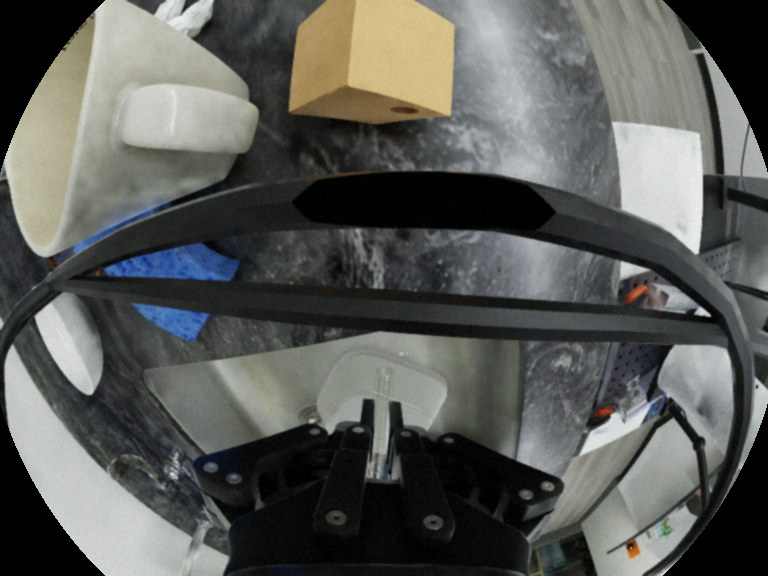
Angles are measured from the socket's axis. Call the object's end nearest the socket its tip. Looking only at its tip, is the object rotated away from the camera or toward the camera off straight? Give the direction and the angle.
Away from the camera, 13°
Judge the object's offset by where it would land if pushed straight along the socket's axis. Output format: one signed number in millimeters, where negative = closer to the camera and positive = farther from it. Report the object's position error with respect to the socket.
4
